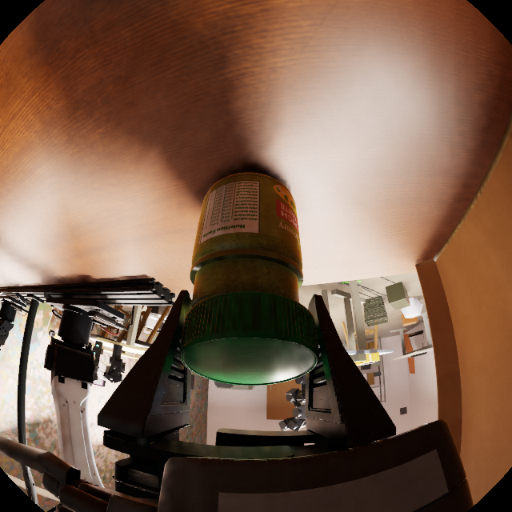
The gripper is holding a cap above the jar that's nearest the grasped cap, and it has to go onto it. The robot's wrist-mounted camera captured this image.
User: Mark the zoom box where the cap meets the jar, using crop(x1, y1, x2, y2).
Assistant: crop(150, 210, 370, 430)
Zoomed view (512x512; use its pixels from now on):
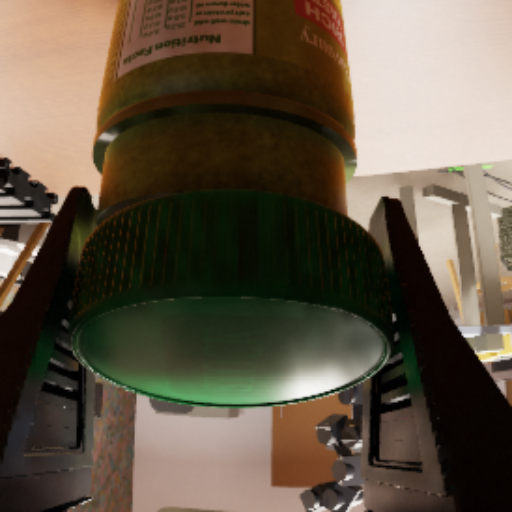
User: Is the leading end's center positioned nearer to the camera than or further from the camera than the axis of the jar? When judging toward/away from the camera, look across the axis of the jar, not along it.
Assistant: nearer
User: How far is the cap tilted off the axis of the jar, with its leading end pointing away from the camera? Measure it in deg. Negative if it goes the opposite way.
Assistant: 18
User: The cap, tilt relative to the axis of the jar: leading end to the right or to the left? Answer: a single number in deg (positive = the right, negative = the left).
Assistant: 0
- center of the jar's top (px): [222, 237]
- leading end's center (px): [232, 283]
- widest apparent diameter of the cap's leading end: 302 px
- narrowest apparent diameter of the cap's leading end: 152 px
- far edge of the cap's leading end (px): [229, 341]
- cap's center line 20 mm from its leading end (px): [230, 366]
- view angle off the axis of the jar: 74°
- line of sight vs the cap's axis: 61°
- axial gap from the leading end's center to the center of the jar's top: 12 mm
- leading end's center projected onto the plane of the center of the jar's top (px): [233, 232]
